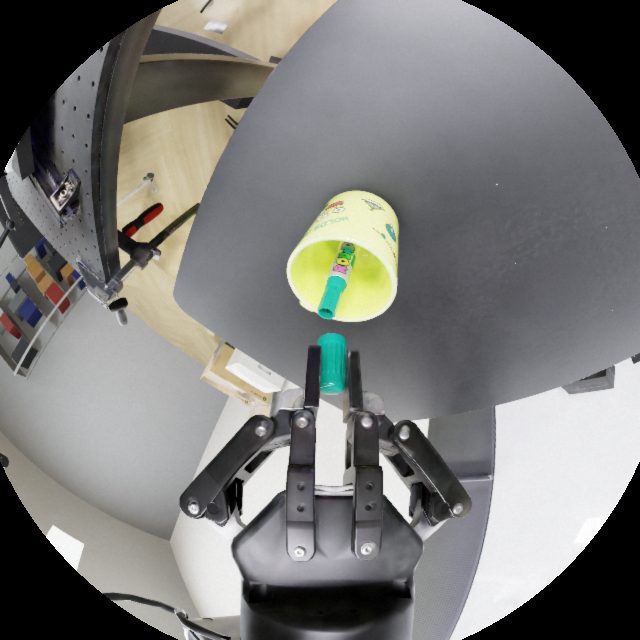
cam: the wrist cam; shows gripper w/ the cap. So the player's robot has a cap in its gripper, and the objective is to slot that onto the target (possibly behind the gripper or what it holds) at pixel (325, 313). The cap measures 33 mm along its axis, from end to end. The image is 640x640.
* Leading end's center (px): (331, 341)
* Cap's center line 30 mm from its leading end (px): (330, 386)
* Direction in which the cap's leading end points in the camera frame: [0.04, -0.77, 0.63]
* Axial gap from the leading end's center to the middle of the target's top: 23.1 mm
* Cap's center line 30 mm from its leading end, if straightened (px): (317, 385)
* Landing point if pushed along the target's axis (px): (340, 313)
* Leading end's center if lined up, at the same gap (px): (316, 340)
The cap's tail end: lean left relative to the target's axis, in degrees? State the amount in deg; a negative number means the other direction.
-13
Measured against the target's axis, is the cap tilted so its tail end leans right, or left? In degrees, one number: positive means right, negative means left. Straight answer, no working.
13
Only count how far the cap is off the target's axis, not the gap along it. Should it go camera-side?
No.
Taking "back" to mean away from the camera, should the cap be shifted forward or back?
back
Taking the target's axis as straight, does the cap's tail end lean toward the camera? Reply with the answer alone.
Yes
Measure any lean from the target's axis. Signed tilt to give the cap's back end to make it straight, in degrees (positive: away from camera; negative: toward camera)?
+3°
